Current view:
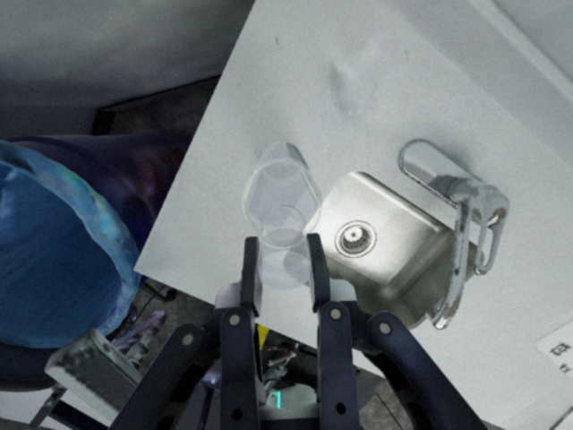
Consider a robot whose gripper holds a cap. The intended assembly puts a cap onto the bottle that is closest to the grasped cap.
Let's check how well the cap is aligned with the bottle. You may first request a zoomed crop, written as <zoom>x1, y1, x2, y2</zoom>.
<zoom>230, 180, 340, 290</zoom>
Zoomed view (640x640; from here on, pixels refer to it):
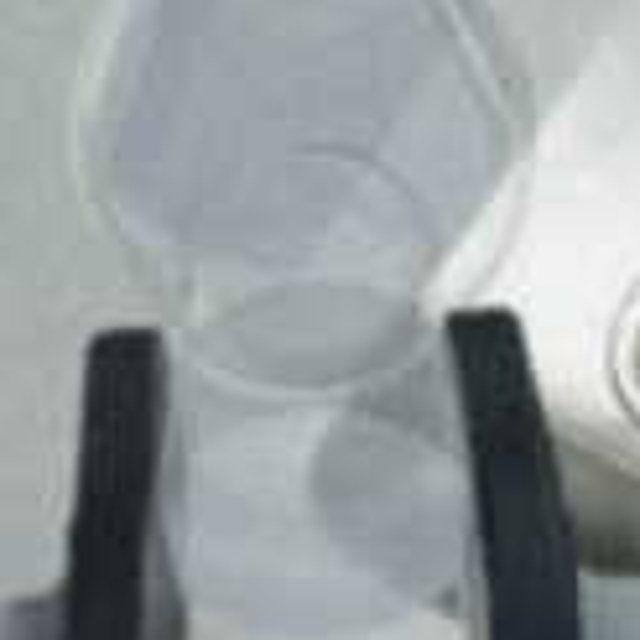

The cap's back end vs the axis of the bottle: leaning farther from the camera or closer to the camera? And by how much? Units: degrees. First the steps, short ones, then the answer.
If it were straight, the cap would be seen about 30° from end-on
It's seen about 41° from end-on
Its back end leans 41 - 30 = 11° farther from the camera, so its leading end points closer to the camera
=> farther, 11°

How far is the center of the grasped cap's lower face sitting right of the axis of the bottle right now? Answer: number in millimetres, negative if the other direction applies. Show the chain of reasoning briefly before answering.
Leading end at [313, 400], bottle at [305, 271]
Gap along the axis ≈ 29.8 mm
Pushed straight on, it lands at [310, 273]
Its miss has a component of 4.4 px right
Scale that way ≈ 8.35 px/mm
Offset = 4.4 / 8.35 = 0.5 mm
=> 0.5
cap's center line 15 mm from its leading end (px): [317, 511]
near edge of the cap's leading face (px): [311, 280]
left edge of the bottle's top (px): [166, 274]
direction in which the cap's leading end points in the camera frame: [-0.03, -0.54, 0.84]
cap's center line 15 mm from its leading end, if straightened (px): [315, 486]
